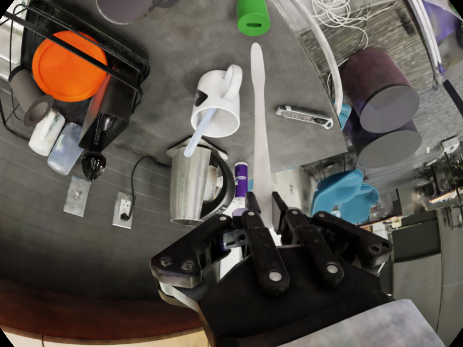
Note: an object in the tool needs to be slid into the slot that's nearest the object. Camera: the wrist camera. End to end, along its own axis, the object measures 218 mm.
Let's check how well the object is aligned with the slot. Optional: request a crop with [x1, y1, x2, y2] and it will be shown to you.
[220, 0, 320, 100]
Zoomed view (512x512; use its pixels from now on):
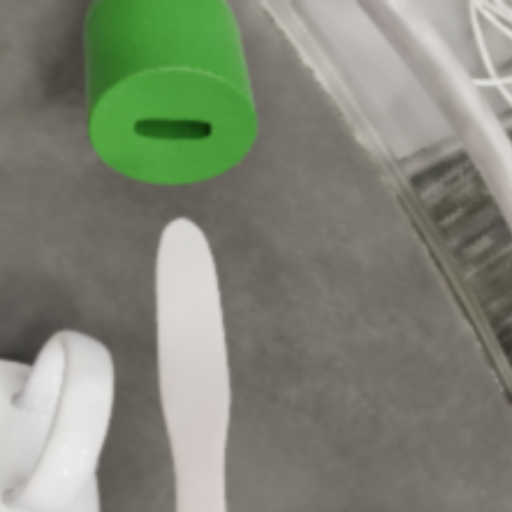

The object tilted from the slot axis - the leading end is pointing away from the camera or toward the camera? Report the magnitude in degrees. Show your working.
If it were straight, the object would be seen about 46° from end-on
It's seen about 37° from end-on
Its tail end leans 46 - 37 = 9° toward the camera, so its leading end points away from the camera
Answer: away, 9°

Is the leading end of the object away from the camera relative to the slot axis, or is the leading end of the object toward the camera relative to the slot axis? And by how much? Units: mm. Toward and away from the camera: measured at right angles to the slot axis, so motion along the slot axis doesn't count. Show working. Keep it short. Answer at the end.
Leading end at (182, 221), slot at (172, 129)
Gap along the axis ≈ 32.4 mm
Pushed straight in, it lands at (173, 140)
Its miss has a component of 11.1 px away from the camera
Scale that way ≈ 2.6 px/mm
Offset = 11.1 / 2.6 = 4.3 mm
Answer: away, 4.3 mm

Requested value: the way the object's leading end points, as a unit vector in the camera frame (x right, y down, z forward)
[0.02, -0.97, 0.24]

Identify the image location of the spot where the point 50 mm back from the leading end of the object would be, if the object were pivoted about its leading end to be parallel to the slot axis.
(195, 374)
